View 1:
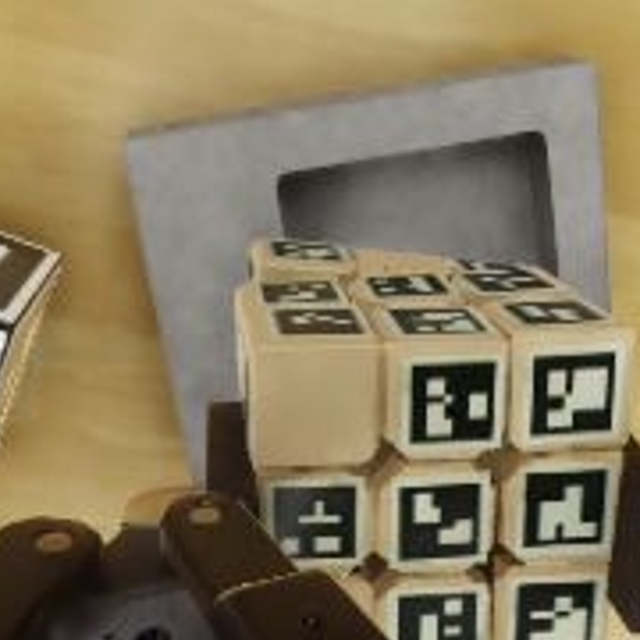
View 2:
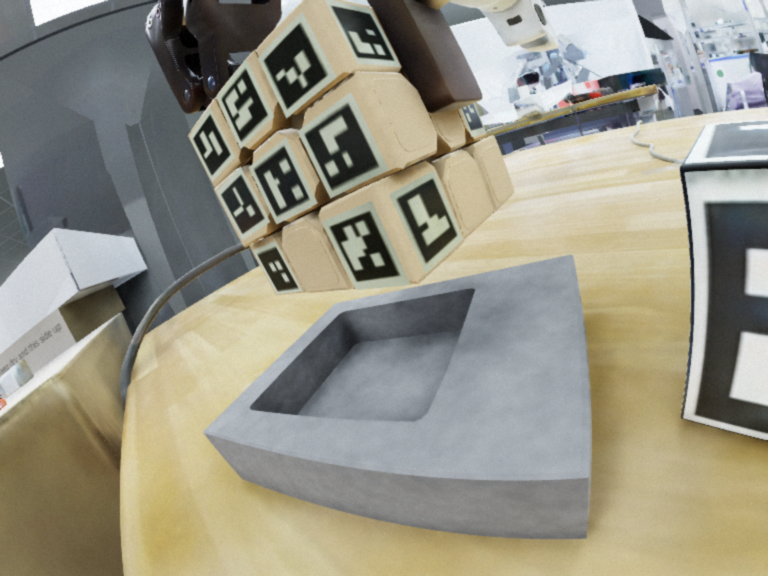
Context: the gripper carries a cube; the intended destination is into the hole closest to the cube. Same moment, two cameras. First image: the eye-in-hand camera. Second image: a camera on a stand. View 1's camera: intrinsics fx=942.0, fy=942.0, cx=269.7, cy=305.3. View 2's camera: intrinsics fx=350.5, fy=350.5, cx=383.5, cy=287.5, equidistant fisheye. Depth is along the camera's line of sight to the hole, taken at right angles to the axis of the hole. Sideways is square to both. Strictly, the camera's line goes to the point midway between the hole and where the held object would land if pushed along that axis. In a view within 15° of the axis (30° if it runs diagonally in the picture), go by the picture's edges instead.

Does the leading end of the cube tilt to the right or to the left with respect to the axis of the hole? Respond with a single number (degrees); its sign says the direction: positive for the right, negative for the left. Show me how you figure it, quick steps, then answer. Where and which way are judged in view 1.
Leading end at (376, 382)
50 mm back along its center line: (424, 500)
If it were straight, that would be at (422, 504)
The difference has a component of 4.0 px to the right
At about 6.44 px/mm, that's 4.0 / 6.44 = 0.6 mm
Its tail end leans asin(0.6 / 50) = 1° that way, so its leading end points to the left
Answer: -1

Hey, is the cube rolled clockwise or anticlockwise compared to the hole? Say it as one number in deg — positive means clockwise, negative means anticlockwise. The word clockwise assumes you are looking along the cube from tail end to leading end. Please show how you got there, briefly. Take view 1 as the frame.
Across its leading end, its midline runs from (237, 370) to (511, 394)
Matched to the hole, that would run from (239, 405) to (512, 359)
So it's rolled about 15° clockwise
Answer: +15

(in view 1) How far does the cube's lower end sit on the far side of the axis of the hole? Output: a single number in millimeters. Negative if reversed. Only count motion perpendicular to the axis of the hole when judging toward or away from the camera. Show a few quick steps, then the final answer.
View 1: leading end at (376, 382), hole at (426, 282)
View 2: leading end at (397, 243), hole at (367, 347)
Let g be the gap along the axis, d the offset away from view 1's camera, and s the offset to the right in view 1
s ≈ -19.7 mm
In view 1 it looks 11.1 mm out along the axis: 0.34 g + 0.93 d + 0.13 s = 11.1
In view 2 it looks 22.2 mm out along the axis: 0.9 g + 0.4 d + 0.16 s = 22.2
Solving: g = 25.8 mm, d = 5.2 mm
Answer: +5.2

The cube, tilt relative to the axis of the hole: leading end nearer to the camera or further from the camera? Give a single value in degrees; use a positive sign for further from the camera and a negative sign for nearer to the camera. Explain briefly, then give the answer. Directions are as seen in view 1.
If it were straight, the cube would be seen about 24° from end-on
It's seen about 23° from end-on
Its tail end leans 24 - 23 = 1° nearer to the camera, so its leading end points further from the camera
Answer: +1

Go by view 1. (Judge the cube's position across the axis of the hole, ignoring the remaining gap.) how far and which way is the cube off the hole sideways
19.7 mm left

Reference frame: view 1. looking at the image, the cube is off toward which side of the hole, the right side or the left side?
the left side
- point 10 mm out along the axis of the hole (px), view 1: (435, 294)
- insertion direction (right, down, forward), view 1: [-0.04, -0.30, 0.95]
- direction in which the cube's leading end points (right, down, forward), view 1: [-0.04, -0.29, 0.96]
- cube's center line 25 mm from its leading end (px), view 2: (361, 161)
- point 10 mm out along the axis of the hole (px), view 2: (353, 320)
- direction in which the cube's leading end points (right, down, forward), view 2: [0.39, 0.87, 0.31]
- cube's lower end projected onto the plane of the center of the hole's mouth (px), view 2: (428, 321)
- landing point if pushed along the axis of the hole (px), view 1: (360, 340)
